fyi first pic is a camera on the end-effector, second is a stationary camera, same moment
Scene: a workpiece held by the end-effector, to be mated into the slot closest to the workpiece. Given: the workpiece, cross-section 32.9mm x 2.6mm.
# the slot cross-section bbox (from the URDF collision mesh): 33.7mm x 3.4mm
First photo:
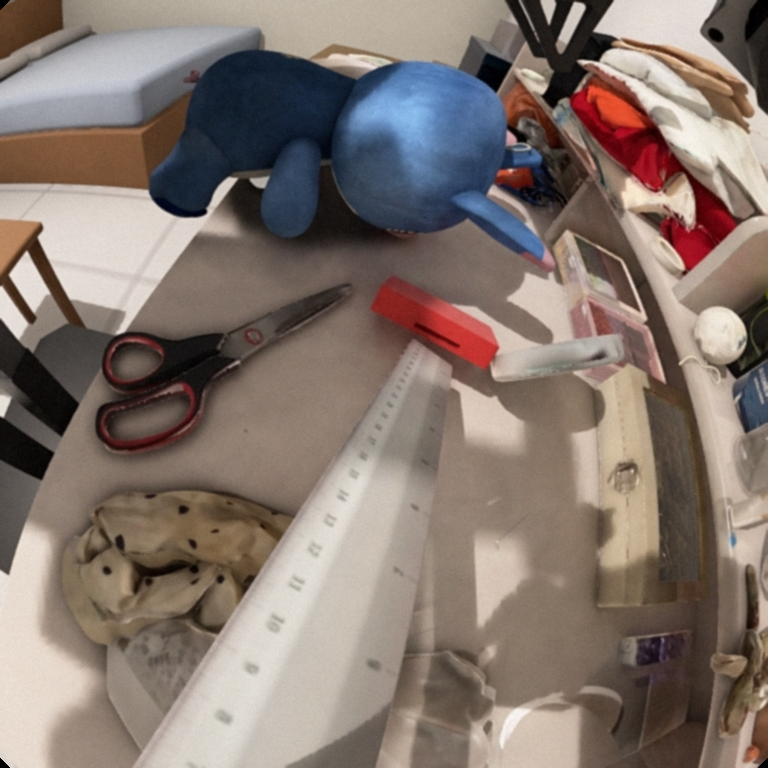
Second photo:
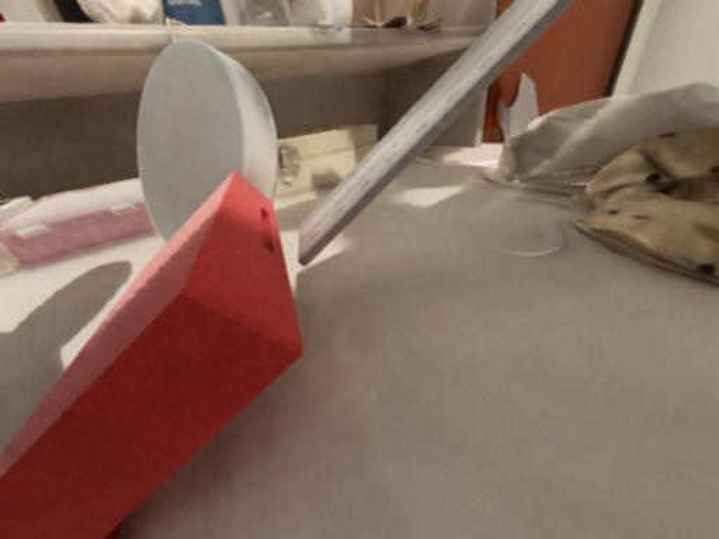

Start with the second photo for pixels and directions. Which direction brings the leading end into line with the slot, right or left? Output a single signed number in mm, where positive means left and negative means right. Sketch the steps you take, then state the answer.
Leading end at [300, 243], slot at [266, 226]
Gap along the axis ≈ 2.1 mm
Pushed straight in, it lands at [296, 248]
Its miss has a component of 36.3 px right
Scale that way ≈ 3.4 px/mm
Offset = 36.3 / 3.4 = 10.7 mm
Answer: 10.7
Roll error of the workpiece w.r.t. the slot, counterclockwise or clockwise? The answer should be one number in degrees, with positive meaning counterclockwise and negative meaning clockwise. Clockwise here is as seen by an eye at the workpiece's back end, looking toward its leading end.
-7
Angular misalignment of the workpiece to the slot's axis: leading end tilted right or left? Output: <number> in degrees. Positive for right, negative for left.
1
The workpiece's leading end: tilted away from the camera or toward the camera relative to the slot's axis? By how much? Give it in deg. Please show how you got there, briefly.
If it were straight, the workpiece would be seen about 79° from end-on
It's seen about 74° from end-on
Its back end leans 79 - 74 = 5° toward the camera, so its leading end points away from the camera
Answer: away, 5 degrees
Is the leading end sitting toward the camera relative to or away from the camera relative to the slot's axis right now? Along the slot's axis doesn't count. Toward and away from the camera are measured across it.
away
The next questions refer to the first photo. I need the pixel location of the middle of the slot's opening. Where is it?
[437, 335]
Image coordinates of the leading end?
[431, 353]
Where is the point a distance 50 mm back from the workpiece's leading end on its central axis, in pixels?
[423, 376]
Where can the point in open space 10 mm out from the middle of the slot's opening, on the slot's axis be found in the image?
[436, 340]
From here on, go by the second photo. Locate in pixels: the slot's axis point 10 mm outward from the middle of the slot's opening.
[290, 202]
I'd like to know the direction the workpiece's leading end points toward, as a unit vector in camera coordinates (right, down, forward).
[-0.72, 0.67, 0.19]
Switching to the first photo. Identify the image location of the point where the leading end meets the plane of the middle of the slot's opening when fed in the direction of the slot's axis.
[431, 352]
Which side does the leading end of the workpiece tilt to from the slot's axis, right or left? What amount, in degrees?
right, 3 degrees
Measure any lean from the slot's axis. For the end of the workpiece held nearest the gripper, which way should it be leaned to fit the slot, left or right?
right
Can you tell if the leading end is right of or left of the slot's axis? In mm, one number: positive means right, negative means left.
-2.4
